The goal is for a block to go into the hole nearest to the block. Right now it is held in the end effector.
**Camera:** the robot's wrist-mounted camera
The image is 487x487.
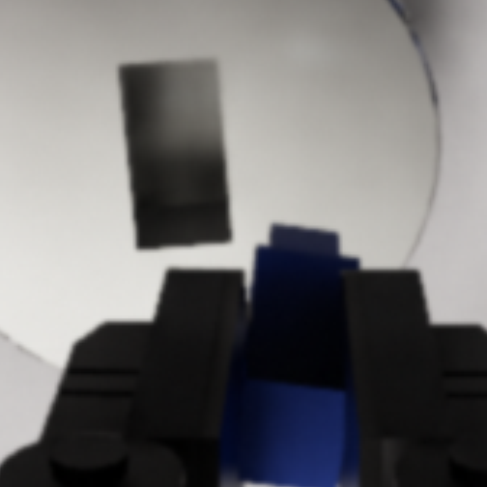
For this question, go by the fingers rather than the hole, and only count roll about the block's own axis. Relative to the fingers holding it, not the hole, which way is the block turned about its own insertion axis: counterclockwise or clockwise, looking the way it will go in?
Clockwise
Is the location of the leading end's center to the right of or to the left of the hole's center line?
right
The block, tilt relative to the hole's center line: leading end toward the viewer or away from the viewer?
away
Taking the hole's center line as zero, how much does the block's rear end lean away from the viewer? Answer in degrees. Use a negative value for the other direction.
-2
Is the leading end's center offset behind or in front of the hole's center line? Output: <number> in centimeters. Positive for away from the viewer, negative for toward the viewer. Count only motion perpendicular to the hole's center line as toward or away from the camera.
0.47
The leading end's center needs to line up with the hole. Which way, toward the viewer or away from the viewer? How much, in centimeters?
toward, 0.47 cm
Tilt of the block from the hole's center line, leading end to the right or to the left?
right
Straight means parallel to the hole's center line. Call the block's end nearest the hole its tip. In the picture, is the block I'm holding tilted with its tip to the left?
No
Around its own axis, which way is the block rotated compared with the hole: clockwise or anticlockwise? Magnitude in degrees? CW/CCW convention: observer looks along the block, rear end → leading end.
clockwise, 12 degrees
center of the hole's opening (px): (176, 155)
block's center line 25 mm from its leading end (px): (291, 431)
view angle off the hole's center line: 20 degrees
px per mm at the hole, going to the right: 8.9
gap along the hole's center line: 3.48 cm
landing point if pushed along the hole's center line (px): (272, 186)
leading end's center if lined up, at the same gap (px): (177, 279)
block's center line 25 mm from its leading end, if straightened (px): (309, 439)
